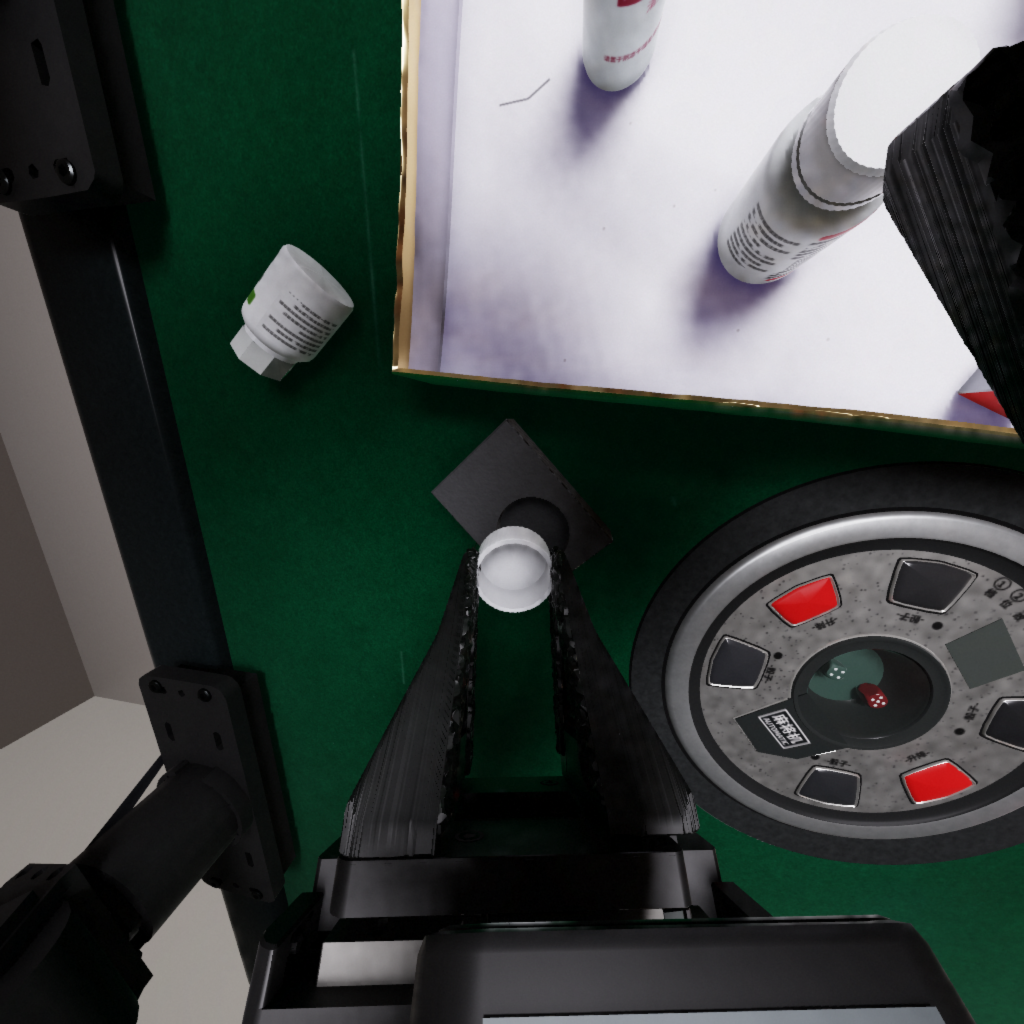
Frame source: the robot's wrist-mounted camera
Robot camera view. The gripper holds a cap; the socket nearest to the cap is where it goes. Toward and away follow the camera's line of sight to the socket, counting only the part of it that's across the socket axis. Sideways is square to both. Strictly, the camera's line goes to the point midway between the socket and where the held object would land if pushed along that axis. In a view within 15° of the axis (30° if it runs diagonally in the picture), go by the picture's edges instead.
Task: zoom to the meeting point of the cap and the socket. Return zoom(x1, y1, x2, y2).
zoom(480, 470, 620, 610)
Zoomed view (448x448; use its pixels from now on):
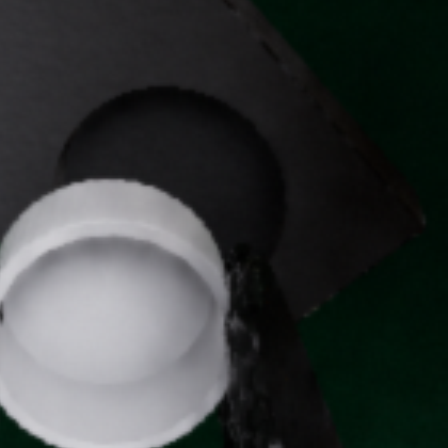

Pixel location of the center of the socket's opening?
(167, 202)

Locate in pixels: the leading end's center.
(108, 285)

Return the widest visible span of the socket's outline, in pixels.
236 px

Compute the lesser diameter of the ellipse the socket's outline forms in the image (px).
221 px

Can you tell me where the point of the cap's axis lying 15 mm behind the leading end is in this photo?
(108, 341)

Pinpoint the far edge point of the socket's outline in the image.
(122, 300)

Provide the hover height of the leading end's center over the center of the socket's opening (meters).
0.029 m

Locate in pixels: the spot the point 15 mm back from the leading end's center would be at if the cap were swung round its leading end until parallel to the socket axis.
(85, 333)

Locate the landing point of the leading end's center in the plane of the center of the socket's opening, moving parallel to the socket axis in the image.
(141, 213)

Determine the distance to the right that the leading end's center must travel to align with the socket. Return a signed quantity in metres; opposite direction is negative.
0.003

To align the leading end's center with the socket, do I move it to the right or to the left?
Right

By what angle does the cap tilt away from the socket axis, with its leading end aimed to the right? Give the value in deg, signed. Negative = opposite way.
-11.0

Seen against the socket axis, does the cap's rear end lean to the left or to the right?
Right

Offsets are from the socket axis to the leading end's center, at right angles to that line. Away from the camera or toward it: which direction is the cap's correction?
Toward the camera.

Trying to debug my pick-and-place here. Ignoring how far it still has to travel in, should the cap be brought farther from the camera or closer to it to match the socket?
Closer
